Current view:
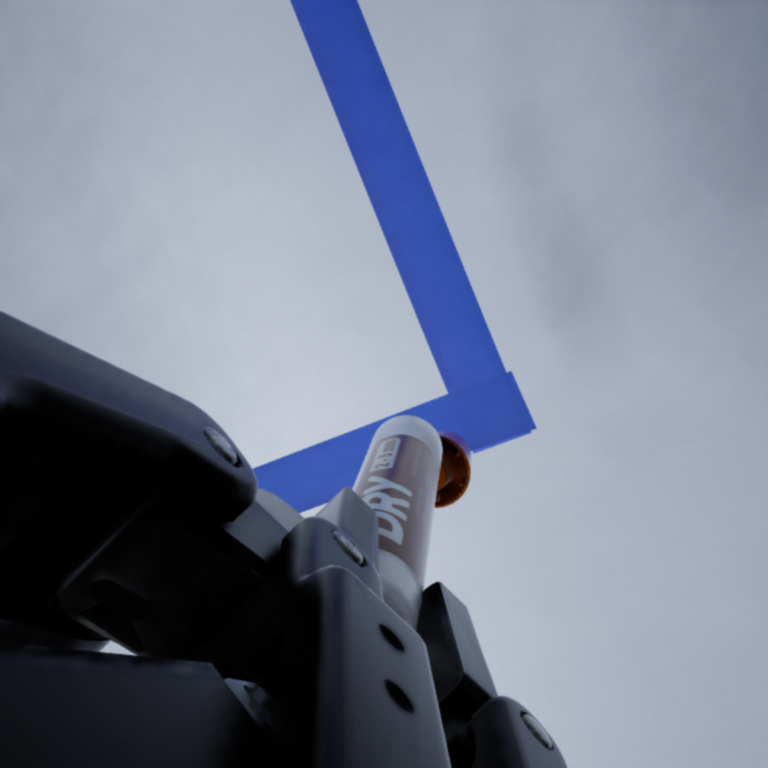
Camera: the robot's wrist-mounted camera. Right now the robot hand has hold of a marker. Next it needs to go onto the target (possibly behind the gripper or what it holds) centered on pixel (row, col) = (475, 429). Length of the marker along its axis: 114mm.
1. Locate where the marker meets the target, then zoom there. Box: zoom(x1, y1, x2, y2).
zoom(350, 390, 500, 540)
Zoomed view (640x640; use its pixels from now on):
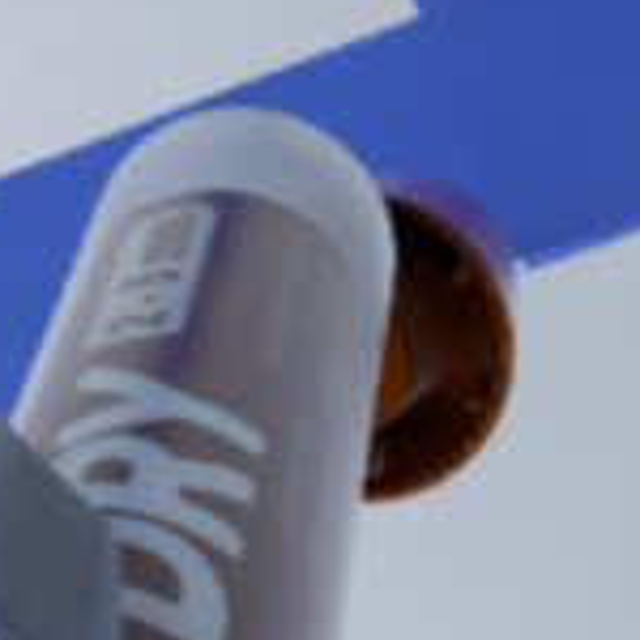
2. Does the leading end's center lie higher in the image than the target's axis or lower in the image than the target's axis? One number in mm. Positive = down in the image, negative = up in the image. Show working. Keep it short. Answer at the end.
Leading end at (242, 252), target at (341, 365)
Gap along the axis ≈ 2.6 mm
Pushed straight on, it lands at (250, 245)
Its miss has a component of 117.0 px up in the image
Scale that way ≈ 16.74 px/mm
Offset = 117.0 / 16.74 = 7.0 mm
Answer: -7.0
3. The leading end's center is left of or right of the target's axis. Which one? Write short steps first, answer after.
Leading end at (242, 252), target at (341, 365)
Gap along the axis ≈ 2.6 mm
Pushed straight on, it lands at (250, 245)
Its miss has a component of 90.9 px left
Scale that way ≈ 16.74 px/mm
Offset = 90.9 / 16.74 = 5.4 mm
Answer: Left
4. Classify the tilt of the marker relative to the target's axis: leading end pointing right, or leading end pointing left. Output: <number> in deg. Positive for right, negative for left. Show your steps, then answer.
Leading end at (242, 252)
50 mm back along its center line: (156, 573)
If it were straight, that would be at (43, 433)
The difference has a component of 110.1 px right
At about 21.55 px/mm, that's 110.1 / 21.55 = 5.1 mm
Its tail end leans asin(5.1 / 50) = 6° that way, so its leading end points left
Answer: -6
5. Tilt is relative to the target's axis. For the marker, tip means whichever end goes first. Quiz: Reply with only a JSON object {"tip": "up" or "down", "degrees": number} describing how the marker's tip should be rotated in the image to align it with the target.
{"tip": "down", "degrees": 7}
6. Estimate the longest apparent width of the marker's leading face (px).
304 px
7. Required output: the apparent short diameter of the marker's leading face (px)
288 px
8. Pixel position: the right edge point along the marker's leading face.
(395, 253)
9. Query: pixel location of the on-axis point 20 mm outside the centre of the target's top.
(283, 437)
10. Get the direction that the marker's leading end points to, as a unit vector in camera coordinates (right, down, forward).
[0.10, -0.22, 0.97]
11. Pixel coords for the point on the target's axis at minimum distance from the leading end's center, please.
(334, 374)
